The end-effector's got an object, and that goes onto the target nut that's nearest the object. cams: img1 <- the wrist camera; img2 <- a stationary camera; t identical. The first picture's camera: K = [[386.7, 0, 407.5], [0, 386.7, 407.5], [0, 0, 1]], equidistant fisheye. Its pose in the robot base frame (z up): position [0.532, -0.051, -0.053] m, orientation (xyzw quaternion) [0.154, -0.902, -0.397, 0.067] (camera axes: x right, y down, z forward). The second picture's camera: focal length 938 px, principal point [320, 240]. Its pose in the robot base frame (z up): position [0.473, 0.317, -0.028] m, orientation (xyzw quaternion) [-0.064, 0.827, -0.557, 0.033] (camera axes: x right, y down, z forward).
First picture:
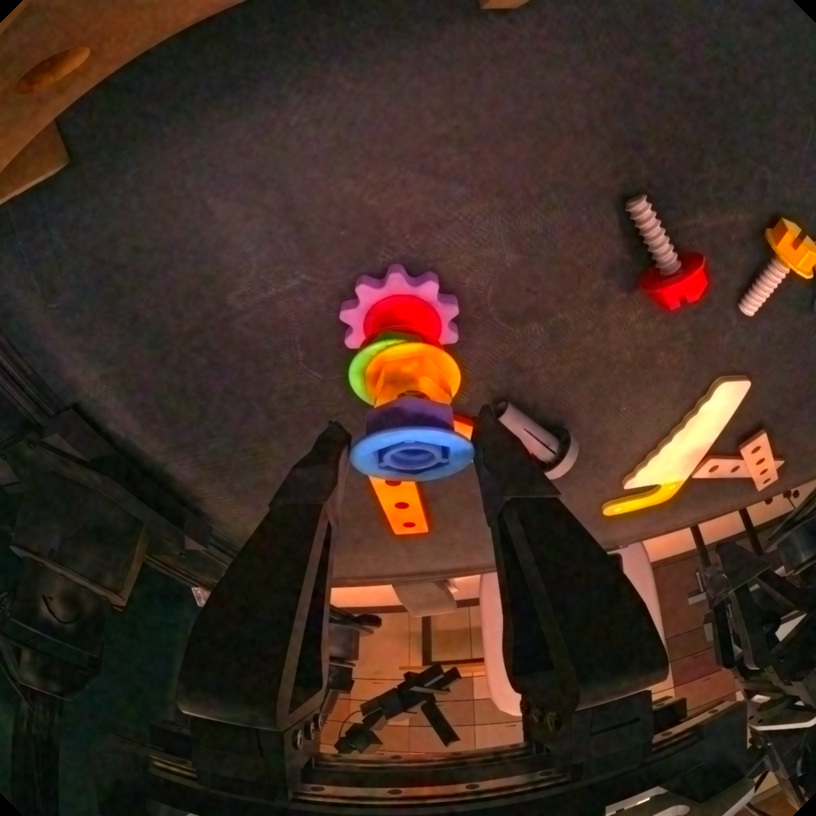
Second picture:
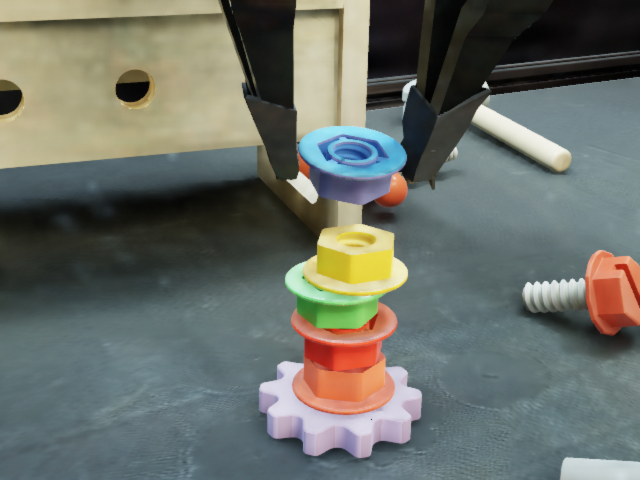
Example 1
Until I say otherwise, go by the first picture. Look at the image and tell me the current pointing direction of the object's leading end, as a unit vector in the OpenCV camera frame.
[-0.03, -0.85, 0.52]
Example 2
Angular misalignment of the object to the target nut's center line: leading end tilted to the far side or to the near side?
Near side
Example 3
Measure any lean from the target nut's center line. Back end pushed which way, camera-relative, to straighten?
Toward the camera.
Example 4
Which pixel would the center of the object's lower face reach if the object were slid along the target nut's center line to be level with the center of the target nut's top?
[410, 383]
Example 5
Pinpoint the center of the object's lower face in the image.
[410, 420]
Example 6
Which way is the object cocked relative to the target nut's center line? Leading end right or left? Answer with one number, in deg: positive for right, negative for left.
-1.7
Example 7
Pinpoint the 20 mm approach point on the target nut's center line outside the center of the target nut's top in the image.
[412, 452]
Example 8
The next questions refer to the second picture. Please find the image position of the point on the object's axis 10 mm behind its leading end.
[352, 156]
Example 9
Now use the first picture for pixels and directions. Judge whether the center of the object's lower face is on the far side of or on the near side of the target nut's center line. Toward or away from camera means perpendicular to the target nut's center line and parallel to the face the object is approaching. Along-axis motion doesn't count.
Near side
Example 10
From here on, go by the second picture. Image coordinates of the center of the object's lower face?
[348, 184]
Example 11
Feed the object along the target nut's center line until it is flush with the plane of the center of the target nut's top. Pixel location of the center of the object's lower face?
[347, 227]
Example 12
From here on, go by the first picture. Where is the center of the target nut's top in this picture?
[412, 404]
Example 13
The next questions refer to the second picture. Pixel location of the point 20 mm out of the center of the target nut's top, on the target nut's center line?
[358, 179]
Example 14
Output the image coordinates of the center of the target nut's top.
[356, 238]
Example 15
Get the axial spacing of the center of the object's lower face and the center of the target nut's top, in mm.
15.3
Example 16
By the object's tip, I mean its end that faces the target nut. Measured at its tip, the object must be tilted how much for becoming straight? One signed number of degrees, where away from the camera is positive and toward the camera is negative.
-10.5°
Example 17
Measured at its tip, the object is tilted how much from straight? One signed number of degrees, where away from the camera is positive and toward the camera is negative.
+10.5°
